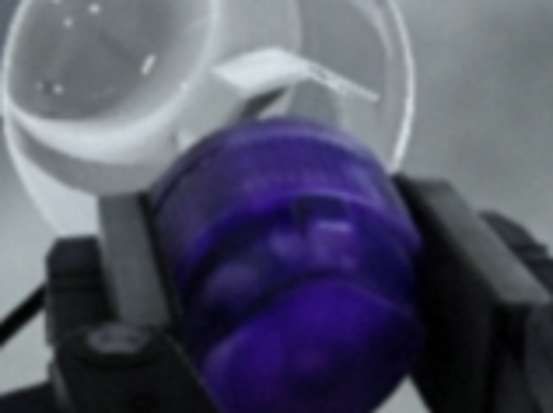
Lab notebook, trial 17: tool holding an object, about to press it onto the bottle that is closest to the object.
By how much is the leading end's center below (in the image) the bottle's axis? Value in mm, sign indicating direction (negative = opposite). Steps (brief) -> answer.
Leading end at [267, 228], bottle at [302, 163]
Gap along the axis ≈ 15.0 mm
Pushed straight on, it lands at [236, 199]
Its miss has a component of 35.3 px down in the image
Scale that way ≈ 7.13 px/mm
Offset = 35.3 / 7.13 = 5.0 mm
Answer: 5.0
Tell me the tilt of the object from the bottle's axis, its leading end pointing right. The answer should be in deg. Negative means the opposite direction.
4
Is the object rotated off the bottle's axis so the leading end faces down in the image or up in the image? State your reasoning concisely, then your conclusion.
Leading end at [267, 228]
20 mm back along its center line: [300, 323]
If it were straight, that would be at [319, 276]
The difference has a component of 50.3 px down in the image
At about 8.57 px/mm, that's 50.3 / 8.57 = 5.9 mm
Its back end leans asin(5.9 / 20) = 17° that way, so its leading end points up in the image
Answer: up
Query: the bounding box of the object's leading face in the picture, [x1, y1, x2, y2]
[142, 114, 396, 331]
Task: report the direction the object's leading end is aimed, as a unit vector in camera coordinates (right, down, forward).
[0.01, -0.49, 0.87]
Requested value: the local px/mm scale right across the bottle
7.2
